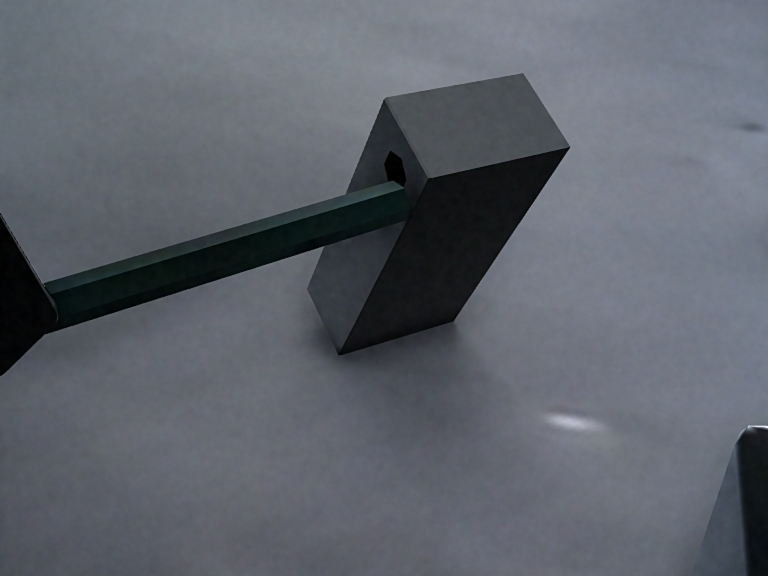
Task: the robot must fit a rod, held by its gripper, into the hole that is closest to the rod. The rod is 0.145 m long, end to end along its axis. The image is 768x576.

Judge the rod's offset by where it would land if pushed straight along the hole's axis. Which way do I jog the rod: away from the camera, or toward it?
away
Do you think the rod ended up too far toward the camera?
Yes
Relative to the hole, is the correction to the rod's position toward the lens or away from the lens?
Away from the lens
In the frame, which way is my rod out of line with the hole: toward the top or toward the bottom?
bottom
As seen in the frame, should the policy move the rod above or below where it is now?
Above
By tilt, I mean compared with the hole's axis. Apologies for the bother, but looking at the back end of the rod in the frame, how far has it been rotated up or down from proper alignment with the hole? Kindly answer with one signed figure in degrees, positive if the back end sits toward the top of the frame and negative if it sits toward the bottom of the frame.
-3°
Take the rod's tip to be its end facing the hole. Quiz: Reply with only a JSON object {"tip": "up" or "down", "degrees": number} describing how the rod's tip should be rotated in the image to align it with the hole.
{"tip": "down", "degrees": 3}
